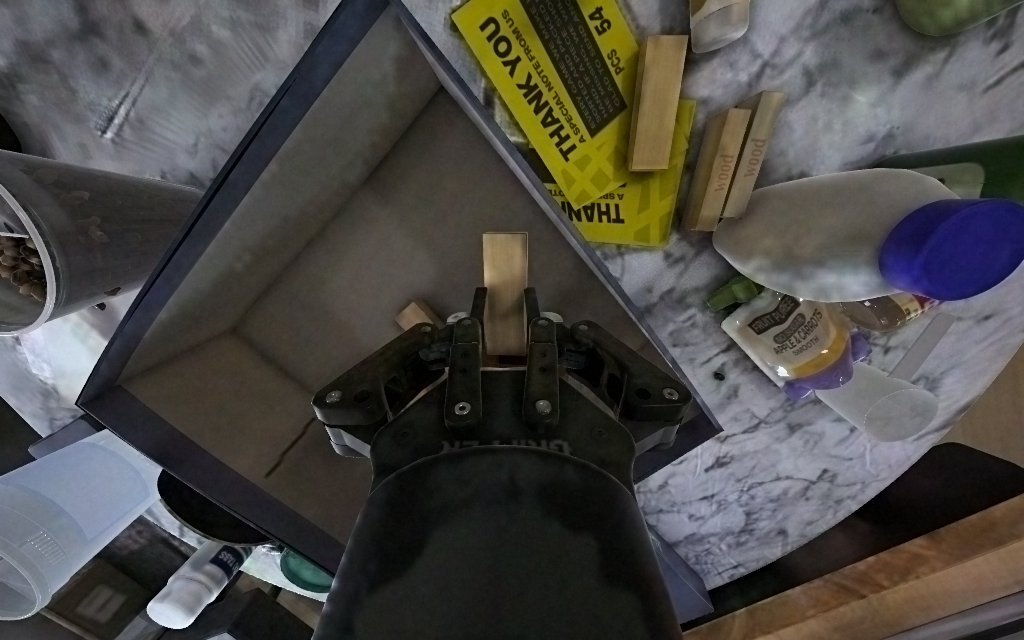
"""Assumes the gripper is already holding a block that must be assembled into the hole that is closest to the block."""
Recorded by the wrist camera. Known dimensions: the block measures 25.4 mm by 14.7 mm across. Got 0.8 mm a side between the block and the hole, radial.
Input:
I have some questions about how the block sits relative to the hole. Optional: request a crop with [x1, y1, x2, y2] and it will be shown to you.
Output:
[380, 200, 610, 430]
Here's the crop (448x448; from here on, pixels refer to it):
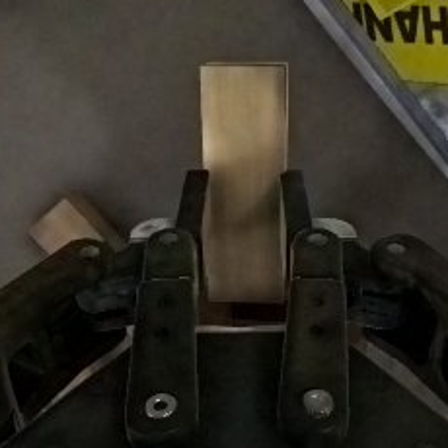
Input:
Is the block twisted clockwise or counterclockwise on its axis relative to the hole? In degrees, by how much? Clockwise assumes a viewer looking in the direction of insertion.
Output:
3° counterclockwise
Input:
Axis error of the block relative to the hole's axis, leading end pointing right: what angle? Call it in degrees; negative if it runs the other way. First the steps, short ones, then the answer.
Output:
Leading end at (247, 293)
50 mm back along its center line: (246, 150)
If it were straight, that would be at (247, 150)
The difference has a component of 1.7 px left
At about 3.16 px/mm, that's 1.7 / 3.16 = 0.5 mm
Its back end leans asin(0.5 / 50) = 1° that way, so its leading end points right
=> 1
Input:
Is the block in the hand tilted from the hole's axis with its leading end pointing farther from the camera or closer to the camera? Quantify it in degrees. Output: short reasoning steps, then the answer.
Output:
If it were straight, the block would be seen about 64° from end-on
It's seen about 65° from end-on
Its back end leans 65 - 64 = 1° farther from the camera, so its leading end points closer to the camera
=> 1° closer
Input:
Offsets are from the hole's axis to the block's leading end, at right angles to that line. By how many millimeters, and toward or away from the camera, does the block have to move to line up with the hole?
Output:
4.9 mm toward the camera.
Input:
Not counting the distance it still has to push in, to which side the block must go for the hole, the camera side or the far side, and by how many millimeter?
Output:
To the camera side, 4.9 mm.
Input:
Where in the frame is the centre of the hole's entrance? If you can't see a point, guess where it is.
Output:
(266, 309)
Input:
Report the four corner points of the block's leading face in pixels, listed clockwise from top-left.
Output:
(214, 284), (285, 286), (283, 304), (208, 302)
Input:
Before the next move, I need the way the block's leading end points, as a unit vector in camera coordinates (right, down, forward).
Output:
[0.01, 0.94, 0.33]
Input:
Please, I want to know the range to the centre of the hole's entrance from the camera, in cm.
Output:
20.6 cm
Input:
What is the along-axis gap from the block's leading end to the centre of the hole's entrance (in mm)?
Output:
3.4
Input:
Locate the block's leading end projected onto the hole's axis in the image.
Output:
(266, 300)
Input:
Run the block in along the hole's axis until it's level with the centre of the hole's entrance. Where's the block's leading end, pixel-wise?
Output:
(247, 302)
